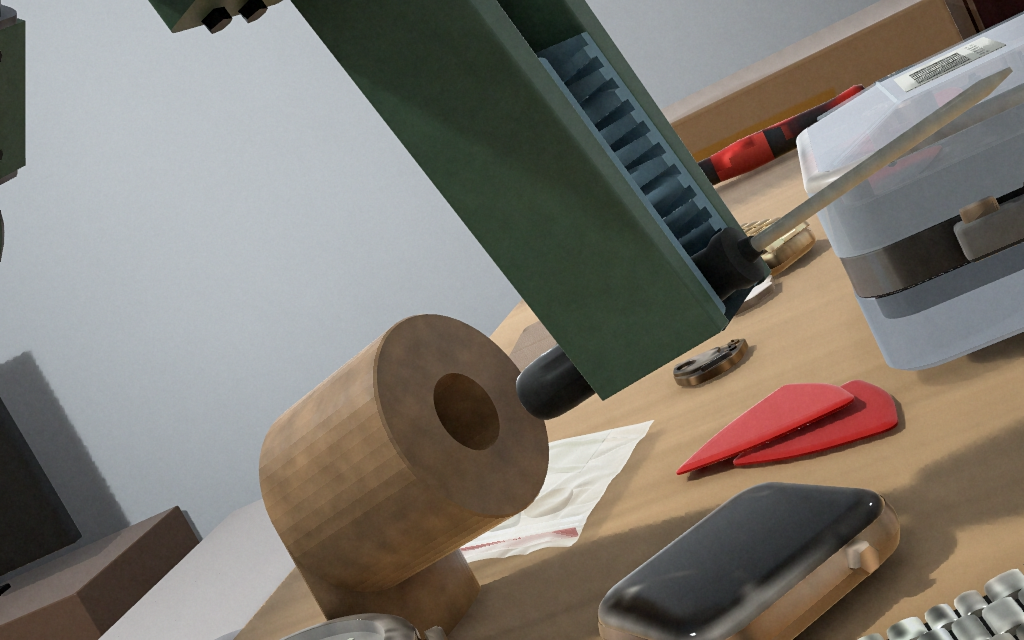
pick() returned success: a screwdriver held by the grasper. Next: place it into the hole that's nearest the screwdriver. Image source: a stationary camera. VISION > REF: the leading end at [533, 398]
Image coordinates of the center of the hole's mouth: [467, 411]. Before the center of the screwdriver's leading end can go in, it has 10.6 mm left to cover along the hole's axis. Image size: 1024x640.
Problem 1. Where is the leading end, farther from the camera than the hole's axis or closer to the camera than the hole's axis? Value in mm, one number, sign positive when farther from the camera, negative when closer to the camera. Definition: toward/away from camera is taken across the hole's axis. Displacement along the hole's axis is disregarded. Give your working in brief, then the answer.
Leading end at [533, 398], hole at [467, 411]
Gap along the axis ≈ 10.6 mm
Pushed straight in, it lands at [492, 425]
Its miss has a component of 13.6 px farther from the camera
Scale that way ≈ 3.68 px/mm
Offset = 13.6 / 3.68 = 3.7 mm
So: +3.7
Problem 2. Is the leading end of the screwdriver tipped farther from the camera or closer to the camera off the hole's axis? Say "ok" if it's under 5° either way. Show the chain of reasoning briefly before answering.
Leading end at [533, 398]
50 mm back along its center line: [755, 244]
If it were straight, that would be at [761, 247]
The difference has a component of 3.1 px closer to the camera
At about 2.9 px/mm, that's 3.1 / 2.9 = 1.1 mm
Its back end leans asin(1.1 / 50) = 1° that way, so its leading end points farther from the camera
So: ok
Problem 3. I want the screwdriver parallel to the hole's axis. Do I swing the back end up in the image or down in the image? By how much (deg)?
Down, 1°
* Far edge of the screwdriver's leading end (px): [546, 388]
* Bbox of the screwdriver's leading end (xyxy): [511, 373, 553, 423]
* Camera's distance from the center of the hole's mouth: 21.0 cm
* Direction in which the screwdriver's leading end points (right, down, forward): [-0.63, 0.49, 0.60]
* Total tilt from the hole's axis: 2°
